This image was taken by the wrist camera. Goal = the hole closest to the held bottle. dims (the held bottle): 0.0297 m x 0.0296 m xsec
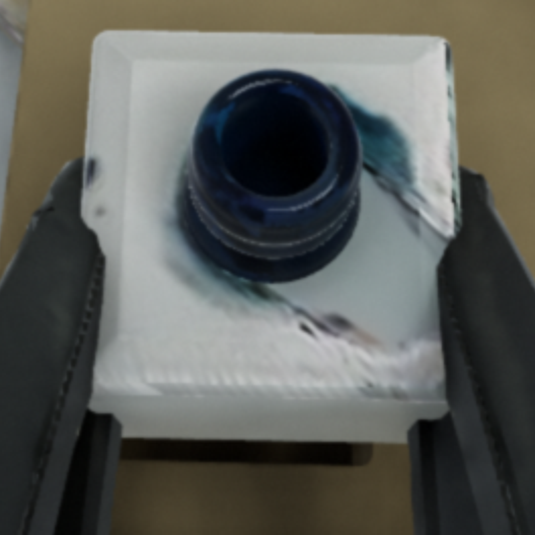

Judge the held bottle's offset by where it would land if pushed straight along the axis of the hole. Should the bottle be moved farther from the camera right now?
Yes
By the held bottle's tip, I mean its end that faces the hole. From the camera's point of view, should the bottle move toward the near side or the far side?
Toward the far side.
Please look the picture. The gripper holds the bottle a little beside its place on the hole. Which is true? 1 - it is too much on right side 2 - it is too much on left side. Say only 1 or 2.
1
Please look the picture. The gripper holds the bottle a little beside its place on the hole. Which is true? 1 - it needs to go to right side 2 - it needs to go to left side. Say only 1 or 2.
2
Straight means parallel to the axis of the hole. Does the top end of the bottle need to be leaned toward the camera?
No
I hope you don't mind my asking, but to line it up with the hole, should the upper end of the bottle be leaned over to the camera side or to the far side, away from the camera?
Far side
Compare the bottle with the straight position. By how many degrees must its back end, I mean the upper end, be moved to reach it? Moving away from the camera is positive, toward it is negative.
+6.3°
